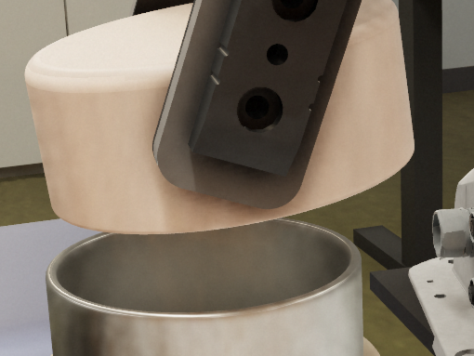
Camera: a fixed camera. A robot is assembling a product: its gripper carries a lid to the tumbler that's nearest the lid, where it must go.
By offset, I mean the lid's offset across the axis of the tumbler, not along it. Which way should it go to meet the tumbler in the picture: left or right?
Left
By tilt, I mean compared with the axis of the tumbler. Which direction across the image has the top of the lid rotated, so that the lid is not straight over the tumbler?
Left
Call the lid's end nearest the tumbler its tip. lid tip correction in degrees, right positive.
-6
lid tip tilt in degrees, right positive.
6
